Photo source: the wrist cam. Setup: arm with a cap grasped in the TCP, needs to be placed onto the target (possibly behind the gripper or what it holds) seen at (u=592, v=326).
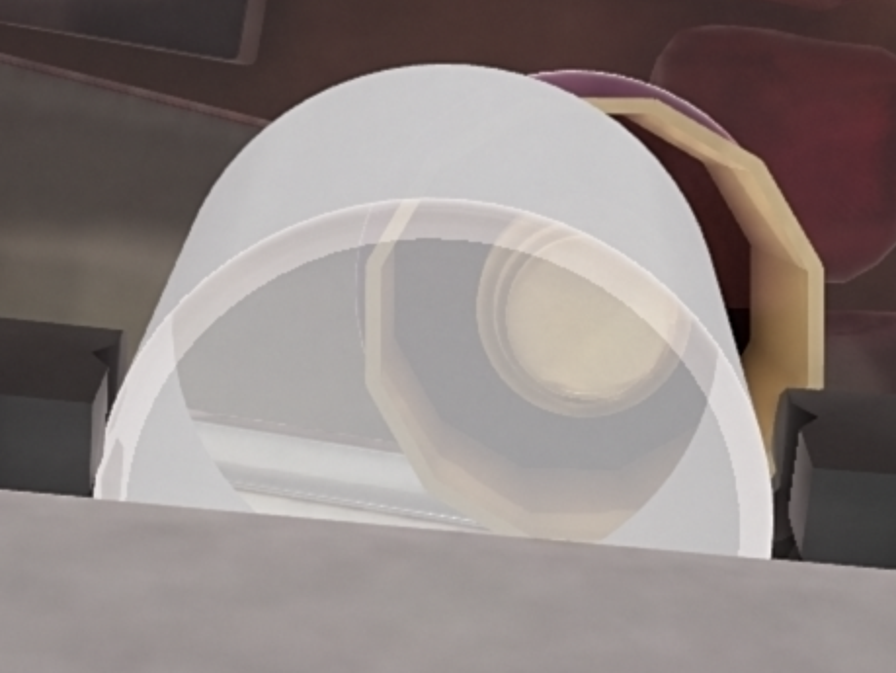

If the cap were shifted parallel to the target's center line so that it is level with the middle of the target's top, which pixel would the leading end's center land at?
x=445, y=324
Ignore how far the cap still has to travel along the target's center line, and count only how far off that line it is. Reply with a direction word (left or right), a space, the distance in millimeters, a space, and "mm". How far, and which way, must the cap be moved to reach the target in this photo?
right 13.5 mm
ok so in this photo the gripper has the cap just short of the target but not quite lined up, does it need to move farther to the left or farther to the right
farther to the right
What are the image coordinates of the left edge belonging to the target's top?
x=357, y=325
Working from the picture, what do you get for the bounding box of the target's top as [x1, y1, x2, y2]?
[362, 95, 825, 557]
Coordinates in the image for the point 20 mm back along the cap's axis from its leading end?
x=442, y=408
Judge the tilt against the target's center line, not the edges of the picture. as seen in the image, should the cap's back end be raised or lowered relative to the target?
it should be raised.
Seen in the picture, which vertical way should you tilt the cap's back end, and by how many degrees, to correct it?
Up, 13°
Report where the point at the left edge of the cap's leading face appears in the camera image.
x=172, y=329
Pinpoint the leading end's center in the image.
x=444, y=330
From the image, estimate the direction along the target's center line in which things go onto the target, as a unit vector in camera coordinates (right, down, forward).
[0.04, 0.02, 1.00]
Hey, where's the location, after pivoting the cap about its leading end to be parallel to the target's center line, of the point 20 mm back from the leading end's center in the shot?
x=443, y=353
